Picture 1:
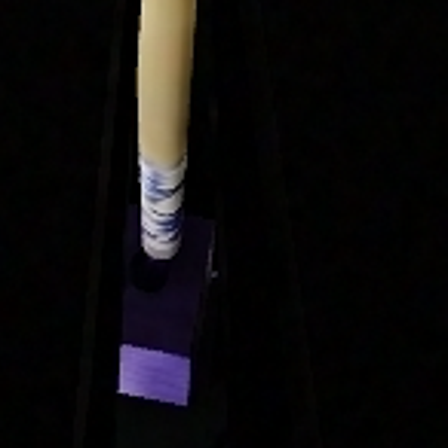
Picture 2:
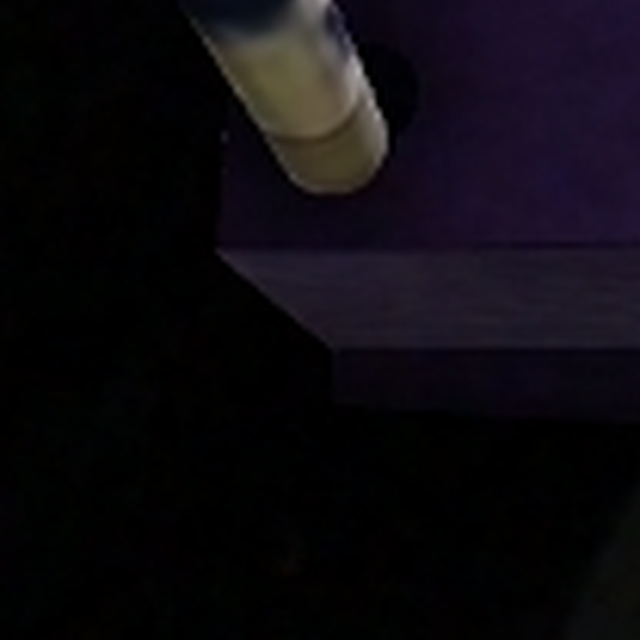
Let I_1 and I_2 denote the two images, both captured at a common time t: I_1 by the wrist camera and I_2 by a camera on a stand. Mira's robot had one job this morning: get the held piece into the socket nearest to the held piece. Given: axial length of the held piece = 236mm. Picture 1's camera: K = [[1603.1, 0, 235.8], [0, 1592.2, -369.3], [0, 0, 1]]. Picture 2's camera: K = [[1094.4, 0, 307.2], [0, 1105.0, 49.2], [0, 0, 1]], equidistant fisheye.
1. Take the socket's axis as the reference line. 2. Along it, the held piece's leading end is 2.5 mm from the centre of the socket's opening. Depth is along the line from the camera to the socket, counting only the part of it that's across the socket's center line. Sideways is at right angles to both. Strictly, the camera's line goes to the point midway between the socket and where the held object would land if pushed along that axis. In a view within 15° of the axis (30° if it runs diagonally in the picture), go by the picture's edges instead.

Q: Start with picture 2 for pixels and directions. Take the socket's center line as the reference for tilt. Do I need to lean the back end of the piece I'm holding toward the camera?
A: Yes.
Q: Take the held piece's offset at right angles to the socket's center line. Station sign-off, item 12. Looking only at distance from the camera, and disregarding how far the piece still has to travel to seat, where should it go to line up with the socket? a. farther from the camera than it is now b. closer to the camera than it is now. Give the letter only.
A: a
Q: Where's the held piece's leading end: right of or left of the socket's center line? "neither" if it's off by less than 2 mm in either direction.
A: left
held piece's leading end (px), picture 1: (162, 240)
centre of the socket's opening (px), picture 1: (149, 270)
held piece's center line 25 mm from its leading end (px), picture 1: (162, 212)
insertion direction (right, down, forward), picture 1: [-0.03, 0.60, 0.80]
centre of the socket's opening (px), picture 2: (365, 93)
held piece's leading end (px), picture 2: (337, 151)
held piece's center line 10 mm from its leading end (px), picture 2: (302, 84)
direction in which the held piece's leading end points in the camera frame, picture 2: [0.24, 0.49, 0.84]
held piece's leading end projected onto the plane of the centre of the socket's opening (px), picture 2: (344, 162)
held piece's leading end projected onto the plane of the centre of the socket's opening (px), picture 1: (162, 243)
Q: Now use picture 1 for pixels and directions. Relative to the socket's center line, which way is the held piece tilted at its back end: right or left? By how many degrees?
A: 0°
